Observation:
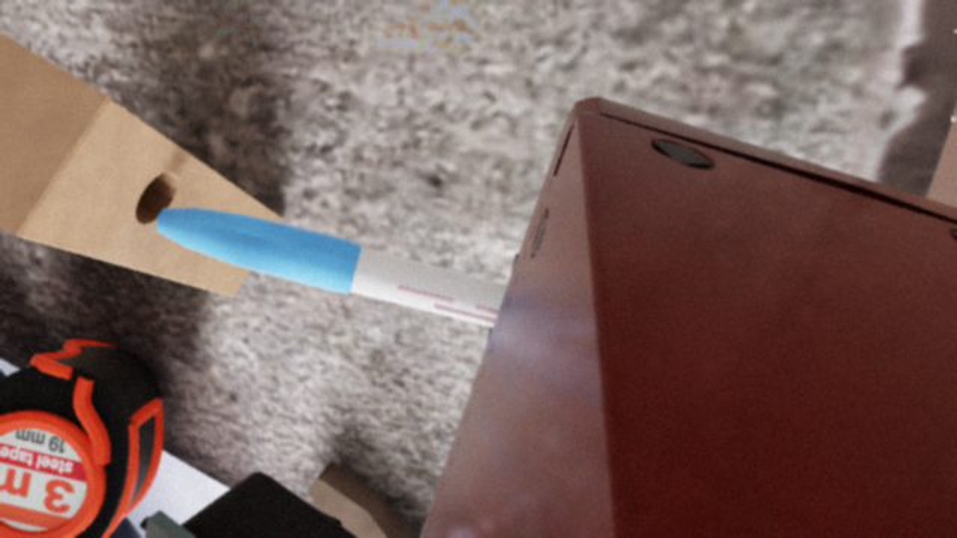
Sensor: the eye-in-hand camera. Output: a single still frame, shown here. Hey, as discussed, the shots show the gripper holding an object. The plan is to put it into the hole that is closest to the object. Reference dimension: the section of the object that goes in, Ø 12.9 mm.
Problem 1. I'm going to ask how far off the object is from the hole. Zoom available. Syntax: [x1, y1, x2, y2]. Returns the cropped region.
[100, 130, 430, 460]
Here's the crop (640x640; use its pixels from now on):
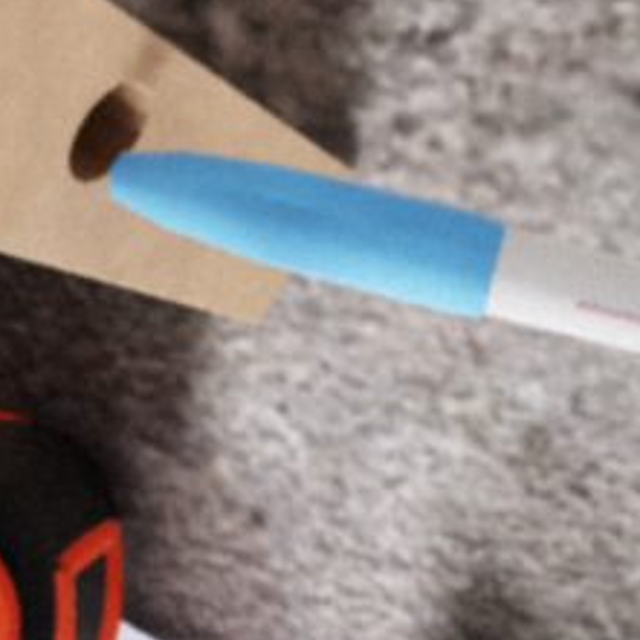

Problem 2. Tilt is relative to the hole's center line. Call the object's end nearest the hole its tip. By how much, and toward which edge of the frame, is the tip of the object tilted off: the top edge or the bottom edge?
17° toward the bottom edge

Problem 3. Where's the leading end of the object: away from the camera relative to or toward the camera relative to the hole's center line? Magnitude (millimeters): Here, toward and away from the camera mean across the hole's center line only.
toward, 1.0 mm

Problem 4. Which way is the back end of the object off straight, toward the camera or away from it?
Away from the camera, by 10°.

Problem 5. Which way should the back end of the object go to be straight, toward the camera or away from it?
Toward the camera, by 10°.

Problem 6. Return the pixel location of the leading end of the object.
(109, 172)

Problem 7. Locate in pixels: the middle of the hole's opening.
(110, 131)

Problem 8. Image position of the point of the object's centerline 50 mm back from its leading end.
(506, 273)

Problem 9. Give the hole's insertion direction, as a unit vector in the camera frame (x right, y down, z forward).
[-0.86, -0.50, 0.10]

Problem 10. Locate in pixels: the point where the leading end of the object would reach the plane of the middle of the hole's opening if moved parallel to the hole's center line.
(87, 159)

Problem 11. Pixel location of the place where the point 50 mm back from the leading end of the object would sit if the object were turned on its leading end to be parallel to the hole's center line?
(450, 379)

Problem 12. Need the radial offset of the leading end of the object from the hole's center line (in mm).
4.5 mm
